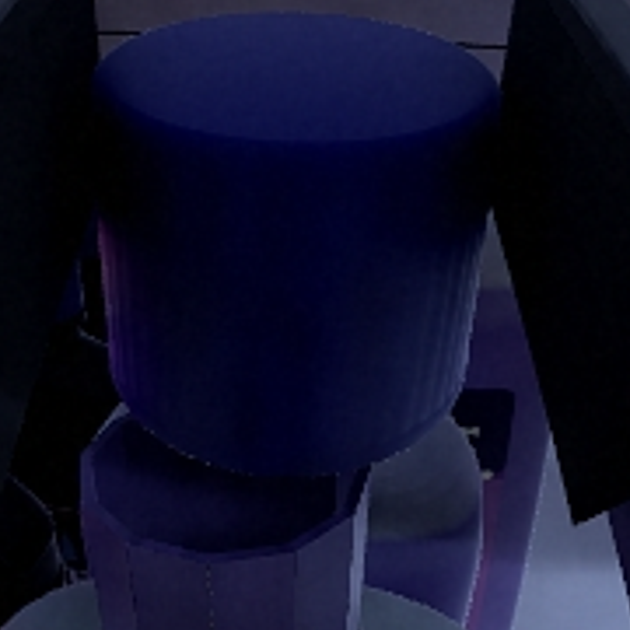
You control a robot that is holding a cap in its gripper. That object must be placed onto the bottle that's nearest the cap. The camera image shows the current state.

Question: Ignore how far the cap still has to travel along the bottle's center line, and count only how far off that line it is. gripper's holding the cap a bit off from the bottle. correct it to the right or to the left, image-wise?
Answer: to the left
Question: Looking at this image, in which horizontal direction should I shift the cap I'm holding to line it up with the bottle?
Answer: To the left.
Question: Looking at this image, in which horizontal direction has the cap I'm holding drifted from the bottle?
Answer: To the right.
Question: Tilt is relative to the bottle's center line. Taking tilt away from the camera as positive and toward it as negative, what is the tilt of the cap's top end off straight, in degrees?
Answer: -11°
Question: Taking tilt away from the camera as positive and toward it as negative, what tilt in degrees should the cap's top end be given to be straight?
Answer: +11°
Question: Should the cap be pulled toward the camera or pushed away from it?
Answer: pulled
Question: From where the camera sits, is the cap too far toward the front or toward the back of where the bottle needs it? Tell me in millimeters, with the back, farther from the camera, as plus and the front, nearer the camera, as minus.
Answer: +4 mm
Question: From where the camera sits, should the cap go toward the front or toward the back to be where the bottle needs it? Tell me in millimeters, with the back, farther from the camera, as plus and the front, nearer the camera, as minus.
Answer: -4 mm
